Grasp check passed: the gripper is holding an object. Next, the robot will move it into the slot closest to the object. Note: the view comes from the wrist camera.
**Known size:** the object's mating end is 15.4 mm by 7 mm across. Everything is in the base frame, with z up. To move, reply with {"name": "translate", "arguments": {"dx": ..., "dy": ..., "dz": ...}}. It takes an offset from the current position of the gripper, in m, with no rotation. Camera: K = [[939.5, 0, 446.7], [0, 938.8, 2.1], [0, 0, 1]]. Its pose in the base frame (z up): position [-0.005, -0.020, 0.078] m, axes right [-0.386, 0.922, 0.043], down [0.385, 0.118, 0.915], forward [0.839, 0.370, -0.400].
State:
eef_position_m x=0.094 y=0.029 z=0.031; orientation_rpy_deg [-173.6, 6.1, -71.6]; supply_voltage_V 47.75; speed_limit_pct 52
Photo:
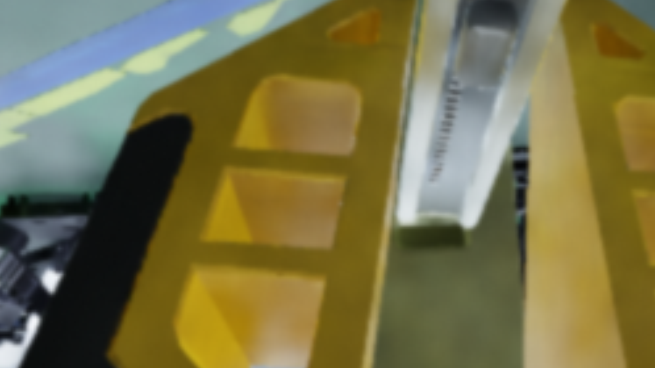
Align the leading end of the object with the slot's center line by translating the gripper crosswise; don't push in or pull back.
{"name": "translate", "arguments": {"dx": 0.000, "dy": 0.000, "dz": 0.000}}
